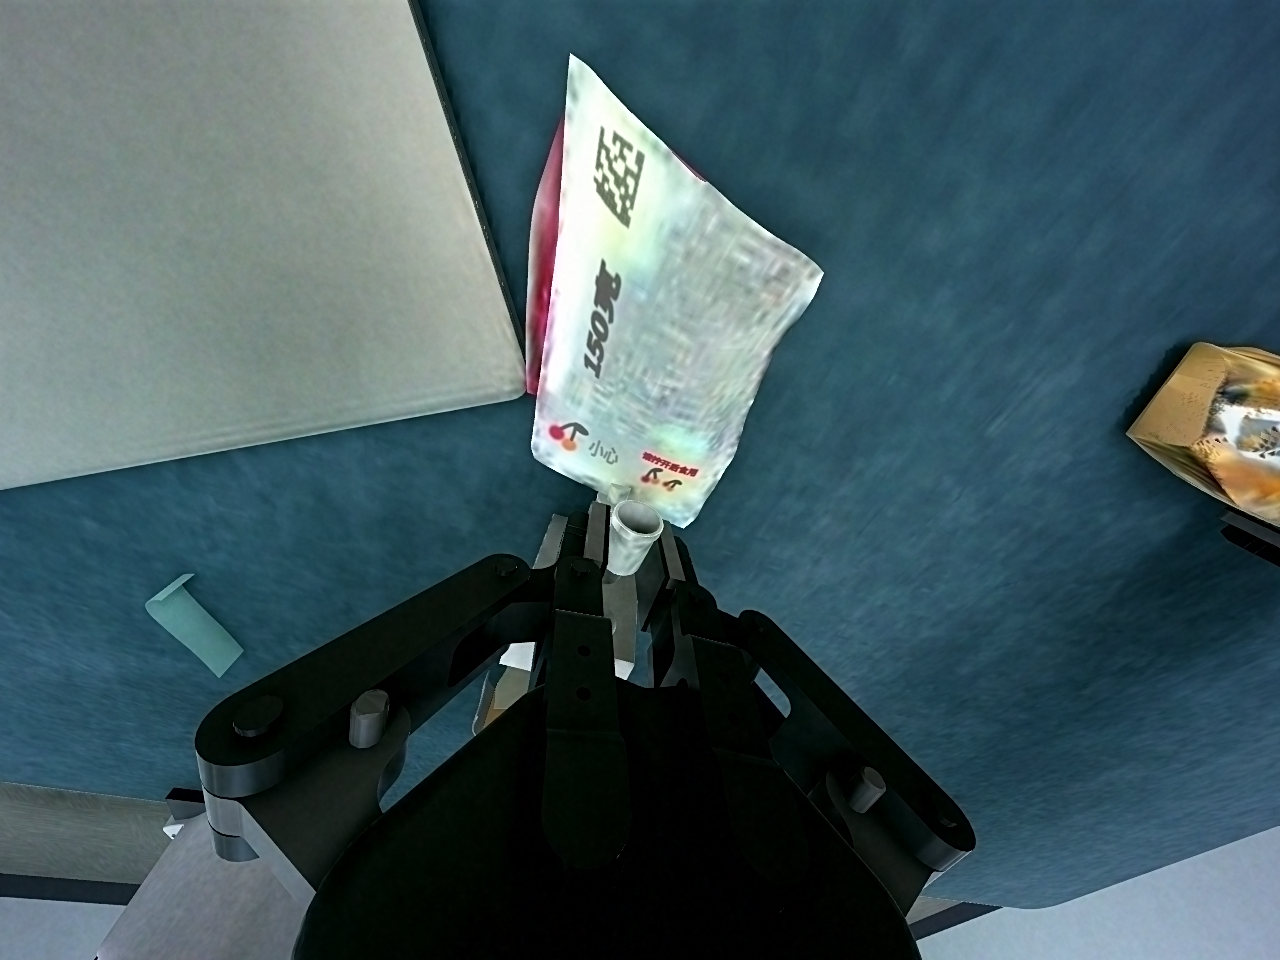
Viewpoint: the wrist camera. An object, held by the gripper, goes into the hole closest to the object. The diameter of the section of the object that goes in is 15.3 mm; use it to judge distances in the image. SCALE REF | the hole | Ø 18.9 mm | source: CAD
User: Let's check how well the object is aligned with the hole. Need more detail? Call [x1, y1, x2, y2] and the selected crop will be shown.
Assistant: [480, 450, 680, 650]
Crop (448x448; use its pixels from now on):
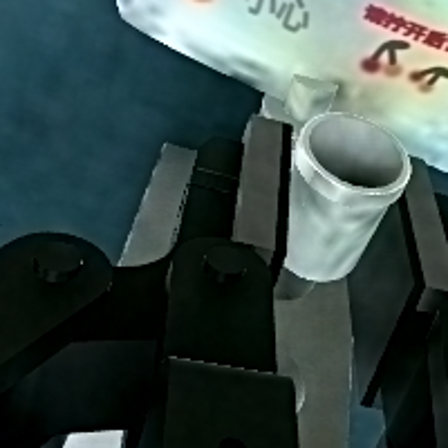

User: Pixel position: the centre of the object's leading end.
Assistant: (311, 249)

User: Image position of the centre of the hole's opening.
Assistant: (254, 380)

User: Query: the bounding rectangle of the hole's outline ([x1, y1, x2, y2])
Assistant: [201, 337, 305, 427]

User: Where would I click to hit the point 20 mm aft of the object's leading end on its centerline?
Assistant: (352, 160)

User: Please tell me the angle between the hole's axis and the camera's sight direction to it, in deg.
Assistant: 41°

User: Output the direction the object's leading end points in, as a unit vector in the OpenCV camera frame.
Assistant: [-0.33, 0.77, 0.55]

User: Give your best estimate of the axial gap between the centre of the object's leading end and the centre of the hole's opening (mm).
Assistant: 32.3 mm

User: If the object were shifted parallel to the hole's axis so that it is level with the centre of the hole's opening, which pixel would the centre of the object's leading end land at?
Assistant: (254, 380)

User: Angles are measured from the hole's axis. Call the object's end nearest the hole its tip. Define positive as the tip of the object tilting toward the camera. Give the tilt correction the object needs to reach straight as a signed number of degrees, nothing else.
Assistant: 5

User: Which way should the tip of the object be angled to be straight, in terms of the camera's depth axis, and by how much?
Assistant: Toward the camera, 5°
